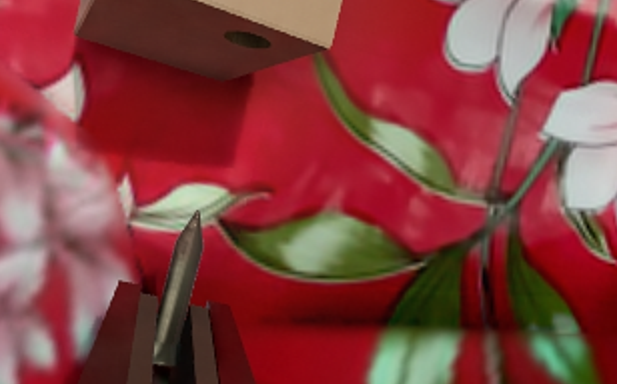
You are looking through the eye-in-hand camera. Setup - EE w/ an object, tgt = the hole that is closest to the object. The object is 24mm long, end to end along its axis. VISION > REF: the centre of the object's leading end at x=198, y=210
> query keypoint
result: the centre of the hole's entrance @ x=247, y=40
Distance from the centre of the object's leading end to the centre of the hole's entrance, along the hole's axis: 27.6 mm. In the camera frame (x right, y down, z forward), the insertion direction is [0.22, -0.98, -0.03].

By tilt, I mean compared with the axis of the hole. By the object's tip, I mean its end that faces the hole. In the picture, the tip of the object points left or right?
right
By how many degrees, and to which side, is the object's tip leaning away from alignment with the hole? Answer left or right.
2 degrees, right
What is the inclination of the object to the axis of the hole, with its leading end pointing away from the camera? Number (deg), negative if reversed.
-1
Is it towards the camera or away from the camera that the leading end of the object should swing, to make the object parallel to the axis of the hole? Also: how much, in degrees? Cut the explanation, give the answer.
Away, 1°
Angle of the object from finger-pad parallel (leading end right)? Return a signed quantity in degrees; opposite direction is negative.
0
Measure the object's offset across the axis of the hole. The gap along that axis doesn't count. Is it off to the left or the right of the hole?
left
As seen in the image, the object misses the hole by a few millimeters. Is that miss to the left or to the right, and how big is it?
To the left, 1.7 mm
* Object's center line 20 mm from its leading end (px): x=167, y=331
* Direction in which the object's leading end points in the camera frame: [0.25, -0.97, -0.05]
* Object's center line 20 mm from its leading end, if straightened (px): x=170, y=332
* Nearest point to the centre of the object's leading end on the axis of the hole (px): x=208, y=212
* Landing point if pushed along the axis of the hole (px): x=236, y=38
